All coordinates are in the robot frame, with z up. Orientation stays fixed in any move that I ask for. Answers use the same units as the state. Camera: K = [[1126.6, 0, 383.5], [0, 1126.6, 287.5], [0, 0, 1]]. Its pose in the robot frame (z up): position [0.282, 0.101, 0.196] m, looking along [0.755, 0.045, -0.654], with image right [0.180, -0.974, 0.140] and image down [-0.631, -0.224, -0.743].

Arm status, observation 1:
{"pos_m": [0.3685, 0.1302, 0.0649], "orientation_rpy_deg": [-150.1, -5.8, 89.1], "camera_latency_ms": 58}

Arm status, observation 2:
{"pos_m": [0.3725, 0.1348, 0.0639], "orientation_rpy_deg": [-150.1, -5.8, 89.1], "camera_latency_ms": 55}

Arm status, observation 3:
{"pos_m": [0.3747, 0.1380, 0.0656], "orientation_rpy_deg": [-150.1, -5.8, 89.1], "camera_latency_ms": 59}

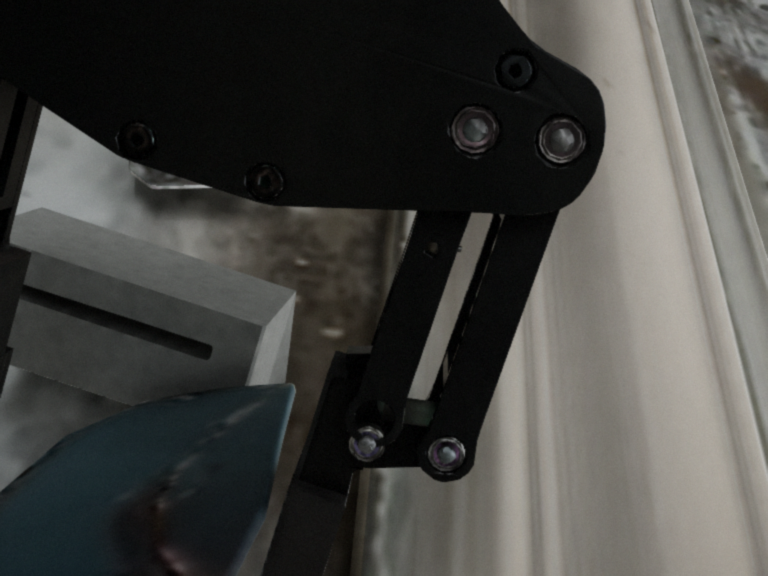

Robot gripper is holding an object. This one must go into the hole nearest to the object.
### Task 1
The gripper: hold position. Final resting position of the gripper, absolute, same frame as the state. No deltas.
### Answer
[0.3747, 0.1380, 0.0656]
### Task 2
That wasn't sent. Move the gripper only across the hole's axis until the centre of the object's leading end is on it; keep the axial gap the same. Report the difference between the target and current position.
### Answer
[0.0047, 0.0207, 0.0084]
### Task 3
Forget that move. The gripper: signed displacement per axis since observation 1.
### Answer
[0.0062, 0.0078, 0.0007]
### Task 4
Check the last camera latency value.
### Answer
59 ms
